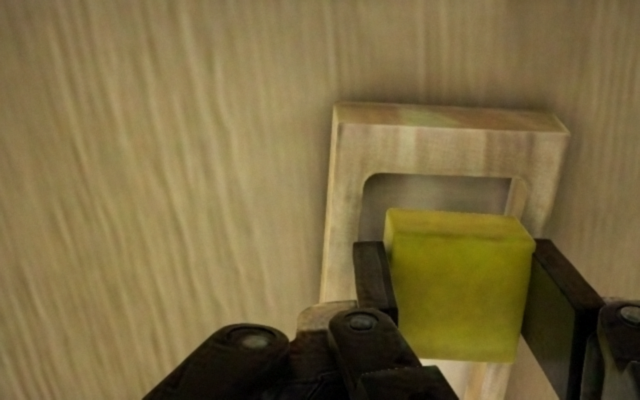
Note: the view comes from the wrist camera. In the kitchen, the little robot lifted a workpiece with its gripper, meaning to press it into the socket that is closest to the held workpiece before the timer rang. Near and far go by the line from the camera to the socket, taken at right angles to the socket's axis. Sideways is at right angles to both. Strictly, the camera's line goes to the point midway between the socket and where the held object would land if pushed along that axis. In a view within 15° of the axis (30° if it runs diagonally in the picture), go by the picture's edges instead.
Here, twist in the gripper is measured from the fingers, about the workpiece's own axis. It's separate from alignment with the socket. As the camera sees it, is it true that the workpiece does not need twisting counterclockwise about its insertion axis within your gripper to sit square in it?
No

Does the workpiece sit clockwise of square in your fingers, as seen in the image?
Yes

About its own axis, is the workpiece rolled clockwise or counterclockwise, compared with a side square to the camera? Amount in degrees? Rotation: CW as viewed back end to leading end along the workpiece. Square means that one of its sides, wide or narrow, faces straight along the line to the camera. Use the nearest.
28 deg clockwise

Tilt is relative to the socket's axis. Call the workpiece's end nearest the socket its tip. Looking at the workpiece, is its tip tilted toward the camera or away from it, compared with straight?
away

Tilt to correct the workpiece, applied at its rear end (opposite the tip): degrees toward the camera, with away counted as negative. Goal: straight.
-11°

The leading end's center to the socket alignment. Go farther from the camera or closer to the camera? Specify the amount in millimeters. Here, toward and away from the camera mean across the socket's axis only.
4 mm closer

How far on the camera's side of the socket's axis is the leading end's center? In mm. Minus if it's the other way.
-4

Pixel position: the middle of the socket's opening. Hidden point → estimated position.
(436, 245)

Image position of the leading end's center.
(443, 269)

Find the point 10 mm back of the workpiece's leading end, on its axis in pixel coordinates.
(451, 287)

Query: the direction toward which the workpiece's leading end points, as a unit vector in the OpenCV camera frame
[-0.01, -0.32, 0.95]

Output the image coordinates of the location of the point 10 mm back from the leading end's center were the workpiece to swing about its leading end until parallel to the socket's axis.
(452, 294)

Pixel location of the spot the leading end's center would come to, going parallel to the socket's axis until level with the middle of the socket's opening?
(439, 257)

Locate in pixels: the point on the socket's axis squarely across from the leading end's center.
(440, 256)
